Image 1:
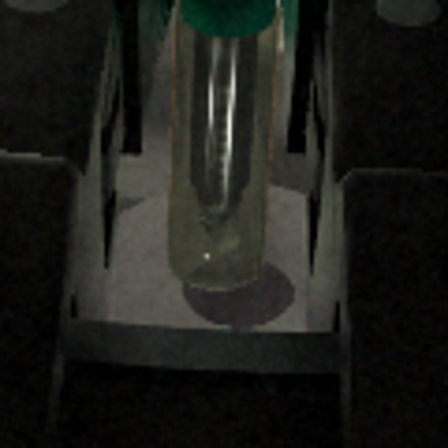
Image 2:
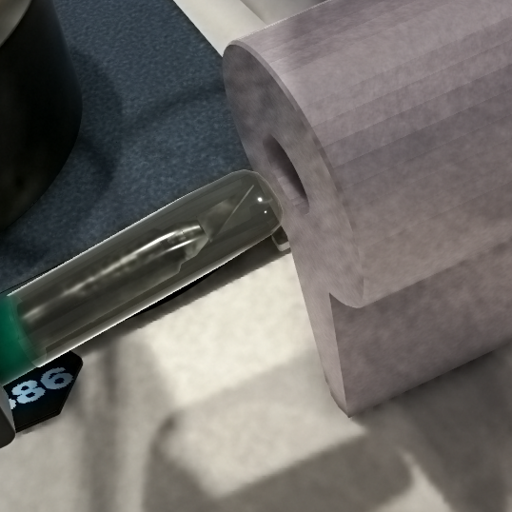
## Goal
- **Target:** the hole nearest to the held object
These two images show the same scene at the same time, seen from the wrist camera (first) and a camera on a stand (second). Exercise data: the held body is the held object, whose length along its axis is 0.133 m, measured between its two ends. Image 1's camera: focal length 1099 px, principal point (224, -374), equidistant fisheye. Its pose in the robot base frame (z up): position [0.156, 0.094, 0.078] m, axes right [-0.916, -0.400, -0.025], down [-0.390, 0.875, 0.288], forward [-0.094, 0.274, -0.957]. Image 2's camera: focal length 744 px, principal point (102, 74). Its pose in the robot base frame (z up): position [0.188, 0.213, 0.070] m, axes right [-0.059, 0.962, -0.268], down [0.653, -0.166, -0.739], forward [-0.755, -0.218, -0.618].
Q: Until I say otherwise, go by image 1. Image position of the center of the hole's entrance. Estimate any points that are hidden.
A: (238, 290)

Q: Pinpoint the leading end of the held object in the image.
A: (214, 281)

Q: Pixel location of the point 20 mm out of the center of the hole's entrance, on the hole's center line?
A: (246, 199)

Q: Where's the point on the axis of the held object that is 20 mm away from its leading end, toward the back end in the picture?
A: (219, 173)

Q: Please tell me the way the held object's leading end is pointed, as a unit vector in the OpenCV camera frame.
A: [-0.04, 0.99, 0.16]

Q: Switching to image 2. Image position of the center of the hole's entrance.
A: (284, 172)

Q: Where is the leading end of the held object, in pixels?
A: (272, 190)

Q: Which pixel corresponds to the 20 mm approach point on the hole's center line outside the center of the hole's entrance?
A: (173, 221)

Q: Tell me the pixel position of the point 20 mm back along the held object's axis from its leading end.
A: (162, 251)

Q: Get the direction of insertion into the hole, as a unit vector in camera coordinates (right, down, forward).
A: [0.92, -0.39, 0.07]

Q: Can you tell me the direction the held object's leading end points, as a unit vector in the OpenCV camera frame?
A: [0.87, -0.49, -0.01]

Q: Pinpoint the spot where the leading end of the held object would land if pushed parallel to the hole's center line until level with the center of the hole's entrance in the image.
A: (294, 180)

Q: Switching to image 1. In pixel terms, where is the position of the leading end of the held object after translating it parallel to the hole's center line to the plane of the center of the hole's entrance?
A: (213, 297)

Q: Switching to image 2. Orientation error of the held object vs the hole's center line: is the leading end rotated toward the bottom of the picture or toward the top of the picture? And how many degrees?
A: up, 5°

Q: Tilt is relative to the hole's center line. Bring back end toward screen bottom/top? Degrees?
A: Toward screen top, 5°

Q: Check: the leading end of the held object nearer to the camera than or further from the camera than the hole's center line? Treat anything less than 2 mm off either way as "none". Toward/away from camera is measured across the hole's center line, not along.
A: nearer

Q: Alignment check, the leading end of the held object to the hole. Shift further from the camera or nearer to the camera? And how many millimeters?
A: further, 3.4 mm

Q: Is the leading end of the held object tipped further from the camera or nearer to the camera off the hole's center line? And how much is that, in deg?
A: nearer, 6°

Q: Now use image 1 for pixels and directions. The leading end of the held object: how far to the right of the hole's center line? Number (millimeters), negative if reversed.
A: -3.5

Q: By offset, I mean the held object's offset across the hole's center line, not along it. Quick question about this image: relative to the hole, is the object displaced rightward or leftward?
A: It's displaced leftward.
